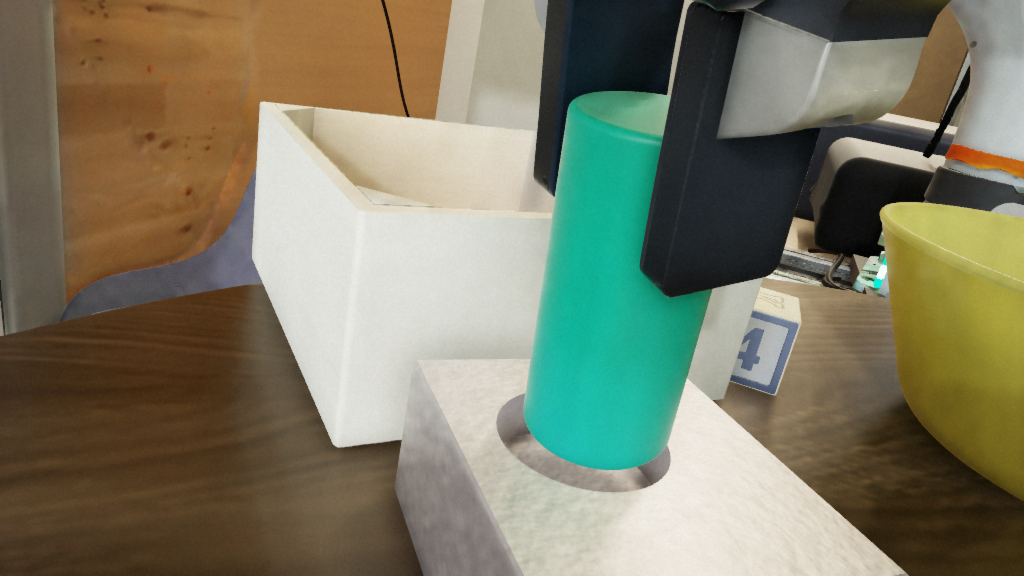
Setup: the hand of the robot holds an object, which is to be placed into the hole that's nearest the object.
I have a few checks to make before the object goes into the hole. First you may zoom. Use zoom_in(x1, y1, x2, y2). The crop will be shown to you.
zoom_in(250, 16, 810, 576)
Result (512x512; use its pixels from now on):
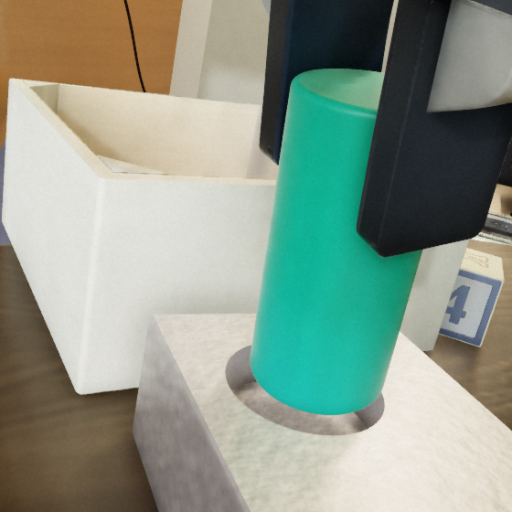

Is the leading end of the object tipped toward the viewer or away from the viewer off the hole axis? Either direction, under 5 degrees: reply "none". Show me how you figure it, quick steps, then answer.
If it were straight, the object would be seen about 61° from end-on
It's seen about 52° from end-on
Its back end leans 61 - 52 = 9° toward the viewer, so its leading end points away from the viewer
=> away

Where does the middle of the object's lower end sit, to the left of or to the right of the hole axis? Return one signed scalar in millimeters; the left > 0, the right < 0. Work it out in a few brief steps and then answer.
Leading end at [316, 370], hole at [304, 383]
Gap along the axis ≈ 2.4 mm
Pushed straight in, it lands at [313, 379]
Its miss has a component of 7.6 px to the right
Scale that way ≈ 4.8 px/mm
Offset = 7.6 / 4.8 = 1.6 mm
=> -1.6

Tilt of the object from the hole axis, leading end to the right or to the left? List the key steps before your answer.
Leading end at [316, 370]
50 mm back along its center line: [362, 145]
If it were straight, that would be at [376, 138]
The difference has a component of 11.9 px to the left
At about 5.65 px/mm, that's 11.9 / 5.65 = 2.1 mm
Its back end leans asin(2.1 / 50) = 2° that way, so its leading end points to the right
=> right

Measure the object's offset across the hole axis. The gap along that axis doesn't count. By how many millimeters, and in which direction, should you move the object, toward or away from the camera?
2.4 mm toward the camera

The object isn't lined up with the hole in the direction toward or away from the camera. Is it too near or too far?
Too far

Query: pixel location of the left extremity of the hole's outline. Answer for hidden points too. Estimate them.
[226, 360]

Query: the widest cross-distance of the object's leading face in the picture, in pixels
136 px

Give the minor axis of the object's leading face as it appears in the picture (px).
85 px

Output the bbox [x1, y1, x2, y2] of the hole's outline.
[225, 341, 384, 435]

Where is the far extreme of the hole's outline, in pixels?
[314, 346]

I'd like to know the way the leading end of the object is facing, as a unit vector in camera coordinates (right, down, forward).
[-0.10, 0.87, 0.48]

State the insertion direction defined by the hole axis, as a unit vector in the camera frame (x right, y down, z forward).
[-0.18, 0.92, 0.35]
